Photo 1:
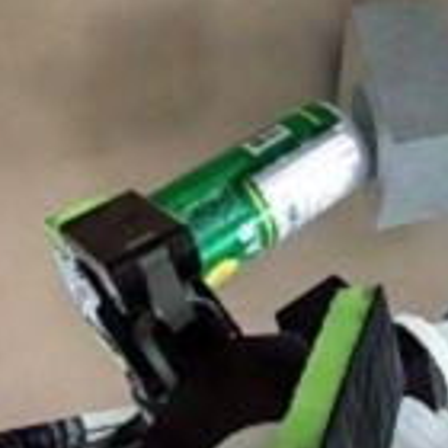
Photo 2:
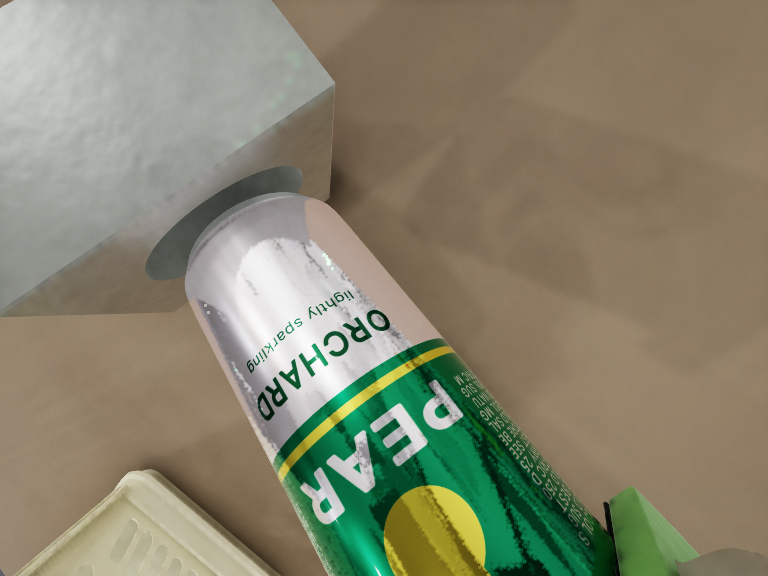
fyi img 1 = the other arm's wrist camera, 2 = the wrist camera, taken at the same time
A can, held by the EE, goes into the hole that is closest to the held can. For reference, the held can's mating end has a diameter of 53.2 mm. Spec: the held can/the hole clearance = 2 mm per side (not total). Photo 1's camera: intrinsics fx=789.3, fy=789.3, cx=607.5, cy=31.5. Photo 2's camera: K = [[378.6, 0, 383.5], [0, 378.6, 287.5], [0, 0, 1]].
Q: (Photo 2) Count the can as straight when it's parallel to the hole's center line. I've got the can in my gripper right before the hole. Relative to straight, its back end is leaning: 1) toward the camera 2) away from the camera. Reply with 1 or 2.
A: 1
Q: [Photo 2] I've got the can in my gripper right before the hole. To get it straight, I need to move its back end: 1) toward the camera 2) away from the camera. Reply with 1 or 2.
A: 2
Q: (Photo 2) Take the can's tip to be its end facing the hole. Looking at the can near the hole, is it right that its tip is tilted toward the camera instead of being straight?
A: No
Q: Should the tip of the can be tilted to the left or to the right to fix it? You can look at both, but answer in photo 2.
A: The tip should be tilted to the left.
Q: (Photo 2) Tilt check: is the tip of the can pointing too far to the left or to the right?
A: right
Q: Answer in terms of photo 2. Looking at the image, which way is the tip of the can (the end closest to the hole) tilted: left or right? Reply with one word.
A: right
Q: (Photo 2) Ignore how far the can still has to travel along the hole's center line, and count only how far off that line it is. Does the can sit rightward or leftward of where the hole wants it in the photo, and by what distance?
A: Rightward, 2.7 mm
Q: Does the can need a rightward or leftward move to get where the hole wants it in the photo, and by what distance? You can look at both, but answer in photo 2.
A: Leftward, 2.7 mm
